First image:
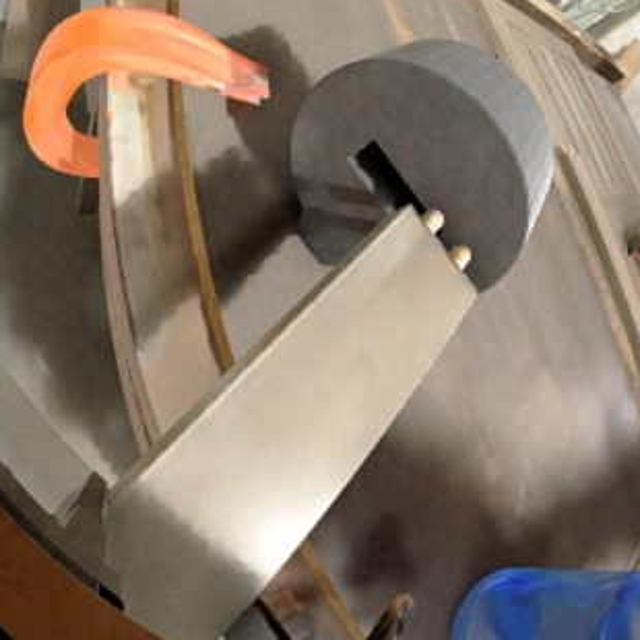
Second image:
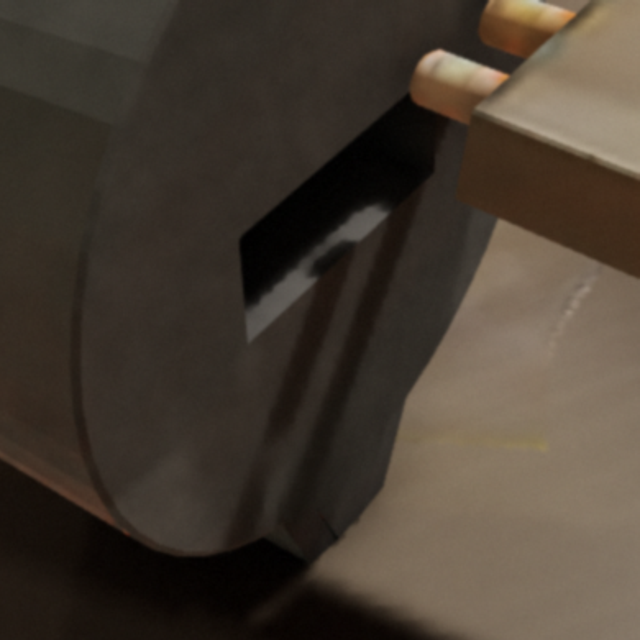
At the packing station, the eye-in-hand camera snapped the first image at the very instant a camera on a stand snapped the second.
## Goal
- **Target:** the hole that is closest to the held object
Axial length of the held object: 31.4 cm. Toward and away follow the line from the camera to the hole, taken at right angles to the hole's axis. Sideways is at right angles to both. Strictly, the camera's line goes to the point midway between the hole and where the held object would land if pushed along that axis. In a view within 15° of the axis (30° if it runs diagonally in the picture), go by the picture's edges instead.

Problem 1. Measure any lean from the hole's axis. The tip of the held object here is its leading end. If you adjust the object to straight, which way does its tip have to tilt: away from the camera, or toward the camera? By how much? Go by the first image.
Away from the camera, 7.0 degrees
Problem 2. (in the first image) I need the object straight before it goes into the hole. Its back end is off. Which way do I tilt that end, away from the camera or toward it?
Toward the camera.
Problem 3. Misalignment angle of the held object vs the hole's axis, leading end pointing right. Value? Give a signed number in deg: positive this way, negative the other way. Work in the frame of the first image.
1.3
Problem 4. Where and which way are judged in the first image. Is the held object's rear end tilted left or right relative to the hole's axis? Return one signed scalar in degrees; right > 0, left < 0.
-1.3
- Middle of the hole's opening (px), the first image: (394, 195)
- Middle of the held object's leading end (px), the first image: (449, 234)
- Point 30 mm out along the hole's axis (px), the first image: (357, 230)
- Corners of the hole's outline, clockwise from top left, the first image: (346, 159), (373, 138), (443, 232), (413, 247)
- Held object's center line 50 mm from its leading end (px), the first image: (383, 314)
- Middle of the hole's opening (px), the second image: (345, 202)
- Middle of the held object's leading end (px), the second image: (456, 44)
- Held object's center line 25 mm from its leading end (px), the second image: (614, 102)
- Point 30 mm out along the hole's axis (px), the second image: (531, 268)
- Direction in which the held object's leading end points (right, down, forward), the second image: [-0.72, -0.45, 0.52]
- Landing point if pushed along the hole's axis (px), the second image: (442, 40)
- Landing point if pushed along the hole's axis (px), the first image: (451, 231)
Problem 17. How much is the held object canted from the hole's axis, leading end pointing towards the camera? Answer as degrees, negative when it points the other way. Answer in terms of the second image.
4.8
